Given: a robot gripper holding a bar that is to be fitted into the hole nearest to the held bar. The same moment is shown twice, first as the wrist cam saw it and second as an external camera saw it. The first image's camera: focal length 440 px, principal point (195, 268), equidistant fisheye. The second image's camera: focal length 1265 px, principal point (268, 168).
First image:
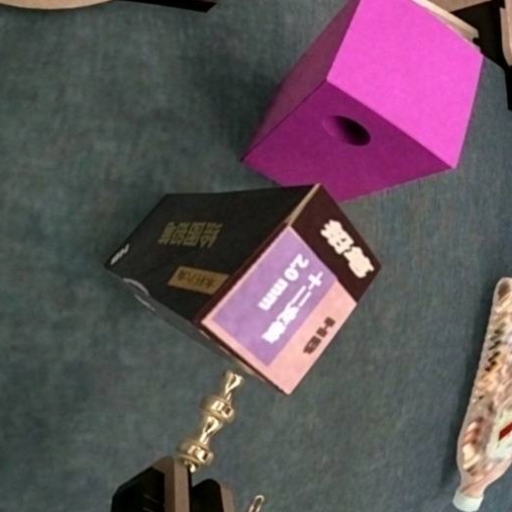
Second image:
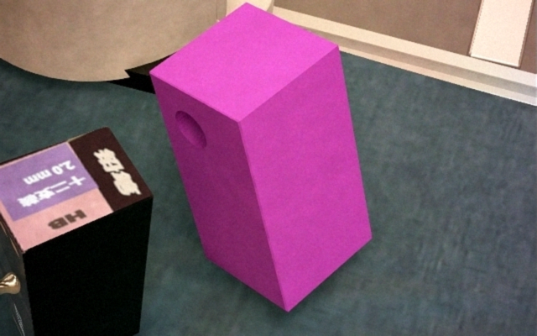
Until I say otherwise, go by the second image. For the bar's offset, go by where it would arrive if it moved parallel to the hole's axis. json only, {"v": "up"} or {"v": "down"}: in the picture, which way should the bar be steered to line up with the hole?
{"v": "up"}

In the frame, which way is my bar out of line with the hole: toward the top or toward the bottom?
bottom

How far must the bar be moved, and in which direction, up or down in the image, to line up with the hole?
6.0 mm up

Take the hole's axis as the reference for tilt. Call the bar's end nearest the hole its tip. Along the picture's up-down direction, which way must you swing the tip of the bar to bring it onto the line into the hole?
Upward

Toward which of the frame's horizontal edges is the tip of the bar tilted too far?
Toward the bottom edge

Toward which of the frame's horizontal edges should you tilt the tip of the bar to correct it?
Toward the top edge

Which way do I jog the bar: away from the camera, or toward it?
toward

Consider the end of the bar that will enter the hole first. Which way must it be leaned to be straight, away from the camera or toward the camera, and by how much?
Toward the camera, 10°
